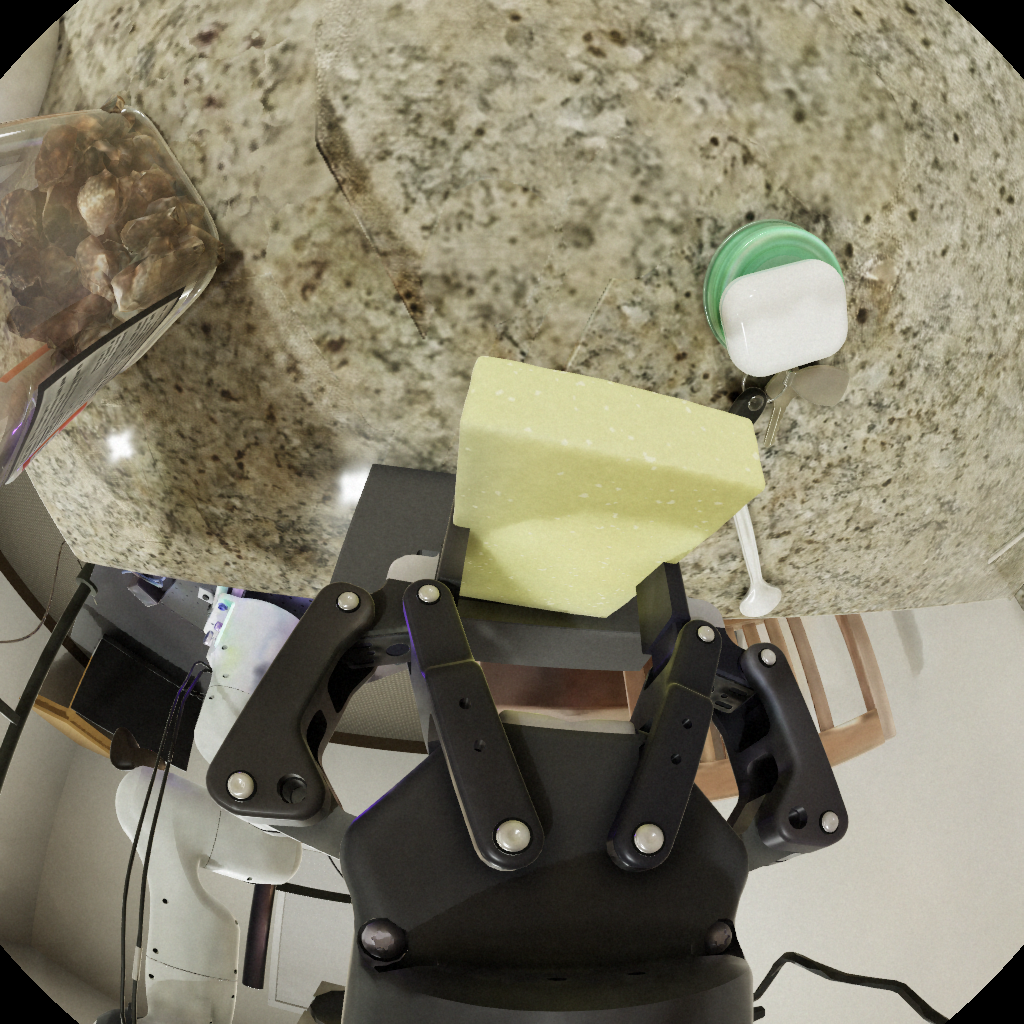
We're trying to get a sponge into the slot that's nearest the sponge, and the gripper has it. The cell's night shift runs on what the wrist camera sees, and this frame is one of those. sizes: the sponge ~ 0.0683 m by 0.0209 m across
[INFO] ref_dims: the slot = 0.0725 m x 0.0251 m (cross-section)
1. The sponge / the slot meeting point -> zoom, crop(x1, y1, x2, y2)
crop(310, 250, 750, 690)
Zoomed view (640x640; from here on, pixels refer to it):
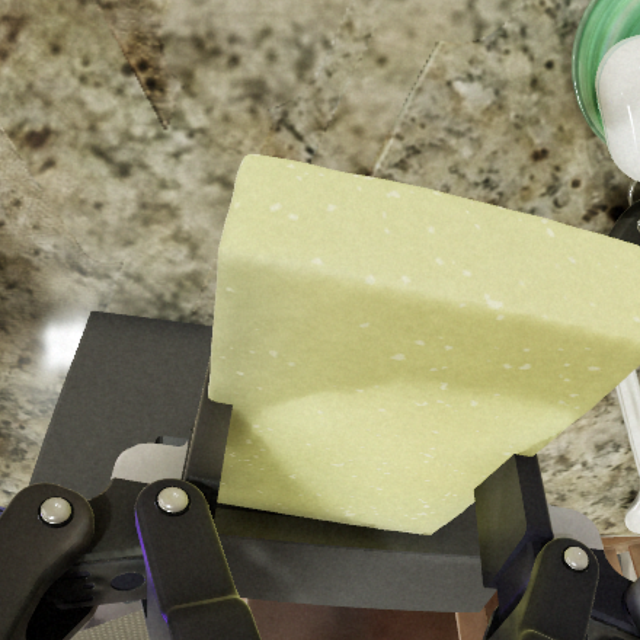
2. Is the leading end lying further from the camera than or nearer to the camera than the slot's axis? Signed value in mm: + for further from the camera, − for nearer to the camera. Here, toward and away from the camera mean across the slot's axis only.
-0.8
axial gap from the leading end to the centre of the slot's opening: 4.1 mm
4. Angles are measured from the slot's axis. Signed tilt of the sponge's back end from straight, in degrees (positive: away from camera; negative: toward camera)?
-21°
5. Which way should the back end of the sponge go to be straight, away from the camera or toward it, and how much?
Away from the camera, 21 degrees.
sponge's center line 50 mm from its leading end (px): (362, 420)
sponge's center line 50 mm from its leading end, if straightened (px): (364, 358)
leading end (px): (323, 487)
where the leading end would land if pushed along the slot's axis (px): (320, 496)
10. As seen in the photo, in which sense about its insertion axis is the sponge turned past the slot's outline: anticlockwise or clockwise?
clockwise
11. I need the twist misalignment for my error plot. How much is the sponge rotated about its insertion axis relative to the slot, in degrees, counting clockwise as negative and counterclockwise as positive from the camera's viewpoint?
-4°
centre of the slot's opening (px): (271, 480)
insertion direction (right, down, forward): [-0.17, 0.73, 0.66]
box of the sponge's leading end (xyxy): [202, 436, 434, 537]
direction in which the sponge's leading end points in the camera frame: [-0.14, 0.45, 0.88]
